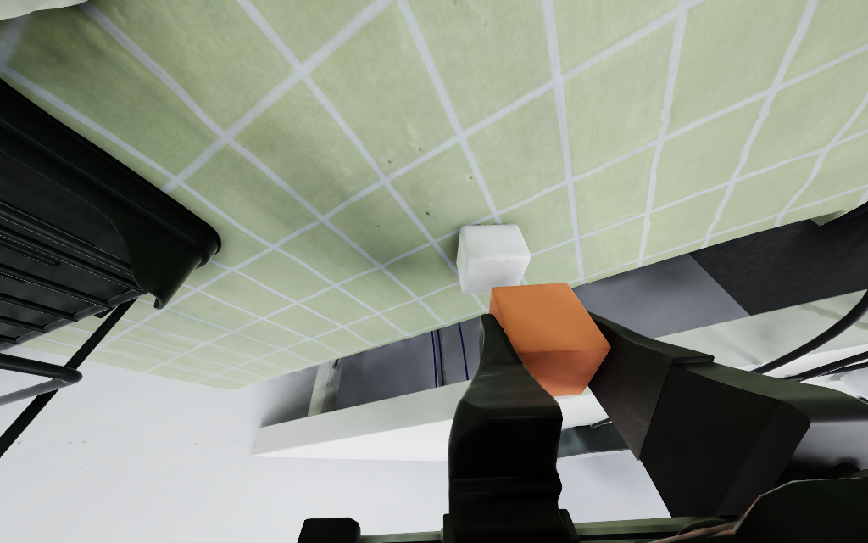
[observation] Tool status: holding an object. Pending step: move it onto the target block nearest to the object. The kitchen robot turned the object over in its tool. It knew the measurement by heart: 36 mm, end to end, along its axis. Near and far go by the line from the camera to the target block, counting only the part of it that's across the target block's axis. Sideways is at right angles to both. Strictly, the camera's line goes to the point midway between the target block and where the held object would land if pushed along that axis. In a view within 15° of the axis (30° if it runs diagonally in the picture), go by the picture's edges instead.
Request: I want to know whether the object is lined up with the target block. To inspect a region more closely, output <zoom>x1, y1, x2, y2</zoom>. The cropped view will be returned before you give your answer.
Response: <zoom>400, 200, 640, 440</zoom>
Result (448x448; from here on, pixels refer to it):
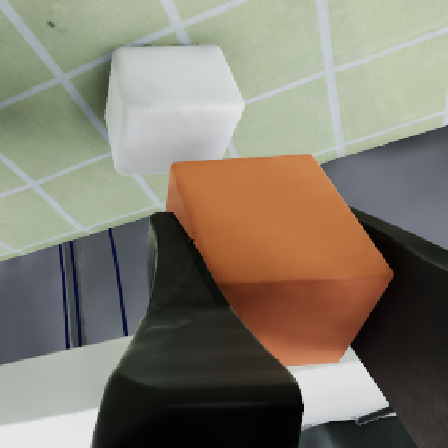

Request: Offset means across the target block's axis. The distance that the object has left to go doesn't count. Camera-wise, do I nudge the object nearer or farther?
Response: nearer

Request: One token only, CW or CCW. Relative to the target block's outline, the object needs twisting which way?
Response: CW

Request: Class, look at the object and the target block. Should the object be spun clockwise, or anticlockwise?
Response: clockwise

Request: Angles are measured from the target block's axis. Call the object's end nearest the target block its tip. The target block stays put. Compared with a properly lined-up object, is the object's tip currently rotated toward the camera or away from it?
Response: The tip is rotated 12° away from the camera.

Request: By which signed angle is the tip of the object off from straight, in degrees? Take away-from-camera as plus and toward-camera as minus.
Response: +12°

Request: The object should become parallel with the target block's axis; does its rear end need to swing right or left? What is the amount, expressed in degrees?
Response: 2° left

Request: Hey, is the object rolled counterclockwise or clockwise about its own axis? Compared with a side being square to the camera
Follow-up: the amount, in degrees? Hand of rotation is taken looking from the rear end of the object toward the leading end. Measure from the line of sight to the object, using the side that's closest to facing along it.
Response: 24° clockwise

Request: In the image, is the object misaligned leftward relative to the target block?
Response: No

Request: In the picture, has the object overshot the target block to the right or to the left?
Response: It has overshot to the right.

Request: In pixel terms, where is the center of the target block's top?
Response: x=177, y=145

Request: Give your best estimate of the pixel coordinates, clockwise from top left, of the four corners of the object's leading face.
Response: x=169, y=160, x=312, y=151, x=280, y=242, x=159, y=250

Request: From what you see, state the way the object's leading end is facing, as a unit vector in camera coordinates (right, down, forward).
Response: [-0.03, -0.62, 0.79]

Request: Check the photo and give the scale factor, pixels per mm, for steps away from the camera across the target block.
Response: 2.0

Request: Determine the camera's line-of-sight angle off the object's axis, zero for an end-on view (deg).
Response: 51

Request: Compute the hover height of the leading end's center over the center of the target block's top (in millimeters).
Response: 20.1

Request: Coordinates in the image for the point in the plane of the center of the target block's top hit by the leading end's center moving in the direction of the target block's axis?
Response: x=209, y=146

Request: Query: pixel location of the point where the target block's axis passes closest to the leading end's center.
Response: x=194, y=204

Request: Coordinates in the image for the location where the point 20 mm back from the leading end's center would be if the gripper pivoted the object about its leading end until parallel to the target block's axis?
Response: x=254, y=275
